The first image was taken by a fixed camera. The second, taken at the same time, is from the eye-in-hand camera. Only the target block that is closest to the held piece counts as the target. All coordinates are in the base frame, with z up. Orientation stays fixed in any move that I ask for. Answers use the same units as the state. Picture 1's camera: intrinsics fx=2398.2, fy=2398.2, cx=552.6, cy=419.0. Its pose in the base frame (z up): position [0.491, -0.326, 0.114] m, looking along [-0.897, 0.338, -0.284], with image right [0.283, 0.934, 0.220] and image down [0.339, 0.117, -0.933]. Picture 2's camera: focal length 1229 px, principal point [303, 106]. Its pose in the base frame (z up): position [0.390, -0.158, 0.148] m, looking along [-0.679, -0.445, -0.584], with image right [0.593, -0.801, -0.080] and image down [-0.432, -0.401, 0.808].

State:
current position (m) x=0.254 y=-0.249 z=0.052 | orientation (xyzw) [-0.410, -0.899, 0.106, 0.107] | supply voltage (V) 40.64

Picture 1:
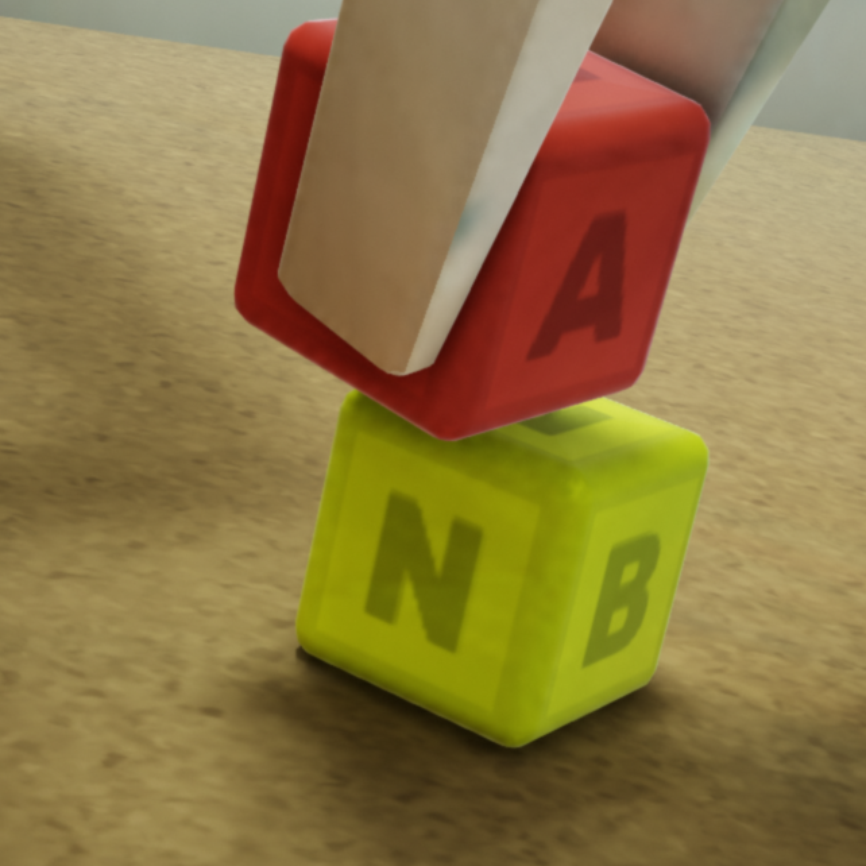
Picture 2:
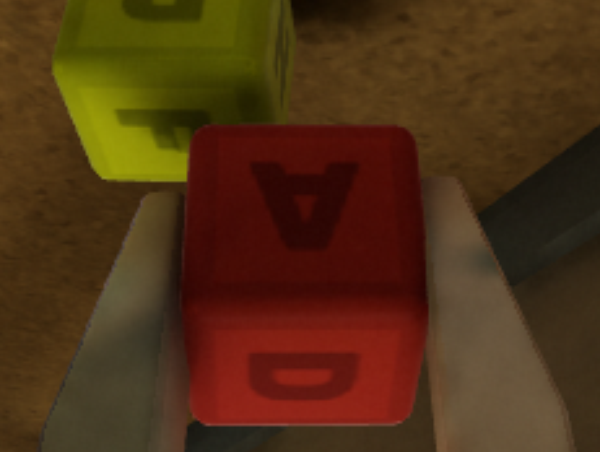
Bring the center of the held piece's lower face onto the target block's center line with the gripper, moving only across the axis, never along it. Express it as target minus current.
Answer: x=-0.014 y=0.018 z=0.000
